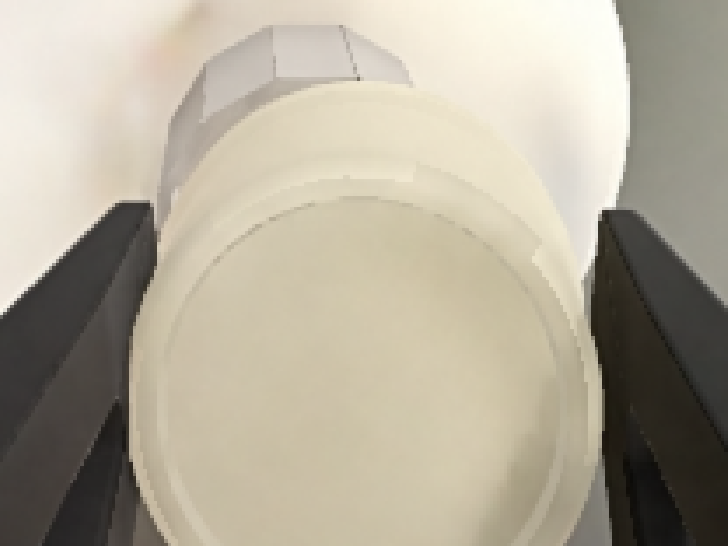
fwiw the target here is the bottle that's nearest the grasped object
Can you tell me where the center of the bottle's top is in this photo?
(313, 229)
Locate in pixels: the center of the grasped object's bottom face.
(367, 289)
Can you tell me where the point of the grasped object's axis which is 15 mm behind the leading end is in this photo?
(364, 353)
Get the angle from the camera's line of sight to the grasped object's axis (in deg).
19.0
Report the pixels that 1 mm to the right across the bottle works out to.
9.9
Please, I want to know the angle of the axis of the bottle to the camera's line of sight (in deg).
23.9
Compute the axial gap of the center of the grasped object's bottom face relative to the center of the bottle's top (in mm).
8.3
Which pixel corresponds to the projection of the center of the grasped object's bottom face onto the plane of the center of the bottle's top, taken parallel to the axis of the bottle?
(359, 250)
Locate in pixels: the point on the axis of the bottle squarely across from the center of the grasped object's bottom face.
(318, 267)
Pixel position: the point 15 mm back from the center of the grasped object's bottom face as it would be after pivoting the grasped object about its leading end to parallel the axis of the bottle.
(386, 375)
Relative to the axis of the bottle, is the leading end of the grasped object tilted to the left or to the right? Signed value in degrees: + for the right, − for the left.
5.7
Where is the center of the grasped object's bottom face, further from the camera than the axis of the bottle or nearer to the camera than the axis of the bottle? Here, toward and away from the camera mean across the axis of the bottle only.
Further
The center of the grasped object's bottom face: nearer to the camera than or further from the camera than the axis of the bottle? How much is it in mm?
3.2 mm further
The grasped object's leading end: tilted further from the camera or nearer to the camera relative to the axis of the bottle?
Further
